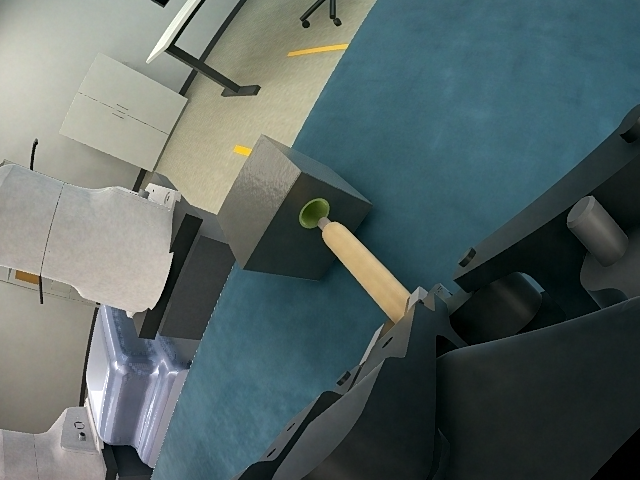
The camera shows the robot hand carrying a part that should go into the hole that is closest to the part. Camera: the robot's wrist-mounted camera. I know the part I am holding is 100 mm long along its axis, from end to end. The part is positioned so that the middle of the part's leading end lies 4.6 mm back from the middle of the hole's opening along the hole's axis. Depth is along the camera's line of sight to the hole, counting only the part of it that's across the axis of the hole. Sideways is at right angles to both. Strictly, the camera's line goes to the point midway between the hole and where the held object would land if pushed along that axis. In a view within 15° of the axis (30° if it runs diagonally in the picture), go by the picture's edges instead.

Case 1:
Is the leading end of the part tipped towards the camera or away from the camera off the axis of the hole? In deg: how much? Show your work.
If it were straight, the part would be seen about 48° from end-on
It's seen about 52° from end-on
Its tail end leans 52 - 48 = 4° away from the camera, so its leading end points towards the camera
Answer: 4° towards
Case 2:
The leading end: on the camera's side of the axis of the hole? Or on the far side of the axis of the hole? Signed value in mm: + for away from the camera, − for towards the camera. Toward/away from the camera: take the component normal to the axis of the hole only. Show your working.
Leading end at (321, 220), hole at (314, 213)
Gap along the axis ≈ 4.6 mm
Pushed straight in, it lands at (317, 215)
Its miss has a component of 3.3 px away from the camera
Scale that way ≈ 1.35 px/mm
Offset = 3.3 / 1.35 = 2.4 mm
Answer: +2.4
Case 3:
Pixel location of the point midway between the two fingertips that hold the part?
(416, 331)
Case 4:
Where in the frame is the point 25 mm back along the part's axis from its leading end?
(350, 252)
